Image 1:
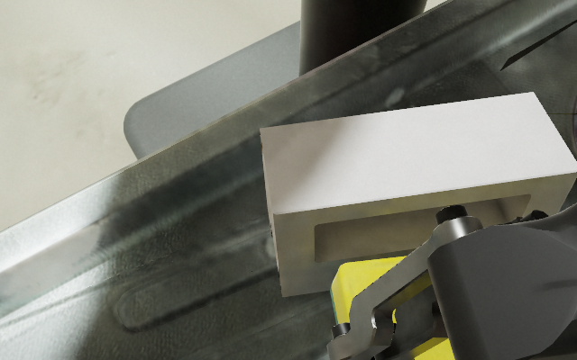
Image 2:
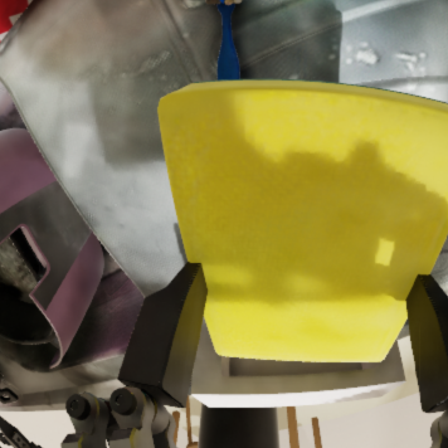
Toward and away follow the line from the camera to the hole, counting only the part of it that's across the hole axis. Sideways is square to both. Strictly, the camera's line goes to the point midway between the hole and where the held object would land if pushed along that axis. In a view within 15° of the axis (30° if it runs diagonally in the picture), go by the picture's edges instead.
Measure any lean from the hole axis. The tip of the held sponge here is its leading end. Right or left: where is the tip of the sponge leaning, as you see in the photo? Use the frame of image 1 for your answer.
right
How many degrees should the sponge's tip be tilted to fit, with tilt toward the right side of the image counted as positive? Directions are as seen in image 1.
-3.2°
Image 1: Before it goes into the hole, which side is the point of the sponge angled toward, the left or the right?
It's angled toward the right.
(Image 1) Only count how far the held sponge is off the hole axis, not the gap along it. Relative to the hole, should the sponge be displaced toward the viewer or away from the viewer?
Away from the viewer
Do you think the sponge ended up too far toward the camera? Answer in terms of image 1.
Yes
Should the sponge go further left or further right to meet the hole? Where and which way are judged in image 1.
left
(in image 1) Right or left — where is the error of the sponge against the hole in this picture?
Right
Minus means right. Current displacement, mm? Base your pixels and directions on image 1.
-1.5 mm
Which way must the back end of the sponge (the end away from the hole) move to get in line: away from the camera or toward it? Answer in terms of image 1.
Toward it
